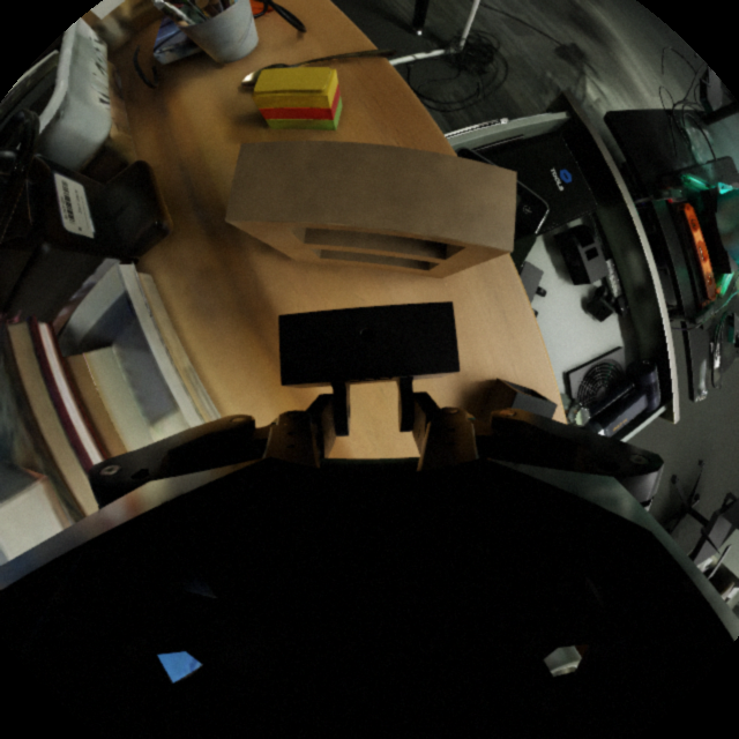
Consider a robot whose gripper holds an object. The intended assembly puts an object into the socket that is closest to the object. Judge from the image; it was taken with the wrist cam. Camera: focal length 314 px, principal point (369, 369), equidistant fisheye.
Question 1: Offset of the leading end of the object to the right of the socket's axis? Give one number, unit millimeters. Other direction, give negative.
-0.1

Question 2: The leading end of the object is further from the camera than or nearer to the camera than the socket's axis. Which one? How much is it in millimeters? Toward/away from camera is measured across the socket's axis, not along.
Hard to tell from this view: somewhere between 9.0 mm nearer and 3.0 mm further. I'd look again from closer, or from another side.

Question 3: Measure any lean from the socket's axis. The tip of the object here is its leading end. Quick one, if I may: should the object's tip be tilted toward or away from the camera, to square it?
Toward

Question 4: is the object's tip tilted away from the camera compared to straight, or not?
yes

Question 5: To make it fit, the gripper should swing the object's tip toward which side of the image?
Right

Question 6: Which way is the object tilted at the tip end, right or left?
Left

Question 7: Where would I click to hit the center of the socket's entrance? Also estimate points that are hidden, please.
(375, 242)

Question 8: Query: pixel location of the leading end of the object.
(365, 317)

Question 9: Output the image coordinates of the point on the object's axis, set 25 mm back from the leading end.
(369, 369)

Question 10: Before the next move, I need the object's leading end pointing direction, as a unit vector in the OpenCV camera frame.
[-0.08, -0.99, 0.09]

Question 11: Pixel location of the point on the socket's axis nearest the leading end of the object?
(366, 317)

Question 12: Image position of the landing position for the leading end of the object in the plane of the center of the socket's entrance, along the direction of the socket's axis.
(374, 241)
